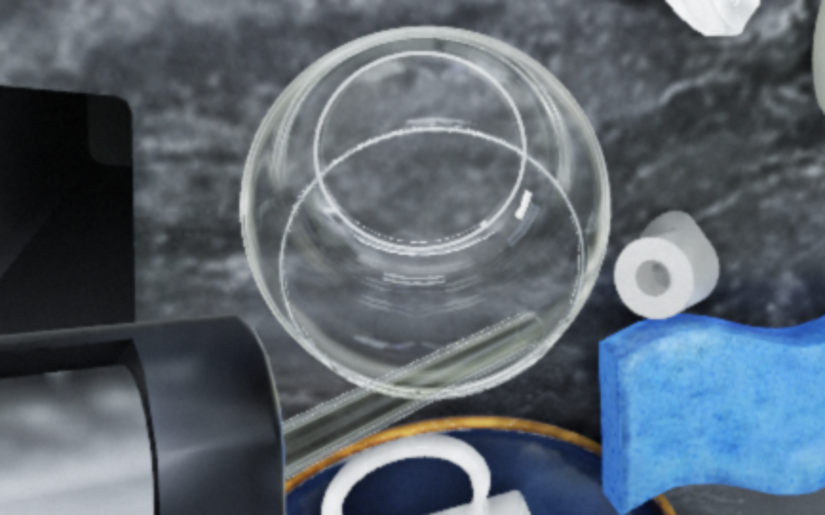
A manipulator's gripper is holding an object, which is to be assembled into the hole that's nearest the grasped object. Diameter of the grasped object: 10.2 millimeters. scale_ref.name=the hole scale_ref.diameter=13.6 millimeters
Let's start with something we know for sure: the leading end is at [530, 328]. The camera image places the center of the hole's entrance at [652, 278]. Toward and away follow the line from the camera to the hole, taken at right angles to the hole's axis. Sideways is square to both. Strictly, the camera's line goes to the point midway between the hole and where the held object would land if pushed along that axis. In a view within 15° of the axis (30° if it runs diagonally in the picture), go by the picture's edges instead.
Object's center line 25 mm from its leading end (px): [487, 349]
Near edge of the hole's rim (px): [669, 271]
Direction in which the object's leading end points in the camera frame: [0.52, -0.12, 0.85]
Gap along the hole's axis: 94.4 mm
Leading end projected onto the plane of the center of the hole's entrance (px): [648, 279]
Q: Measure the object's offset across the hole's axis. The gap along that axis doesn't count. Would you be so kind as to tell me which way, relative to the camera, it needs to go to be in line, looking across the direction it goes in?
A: Toward the camera
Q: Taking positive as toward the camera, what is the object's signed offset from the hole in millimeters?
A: -1.8 mm
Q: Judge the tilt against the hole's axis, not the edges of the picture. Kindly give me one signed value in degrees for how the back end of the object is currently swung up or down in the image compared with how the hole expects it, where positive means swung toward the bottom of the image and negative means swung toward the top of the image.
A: +2.0°
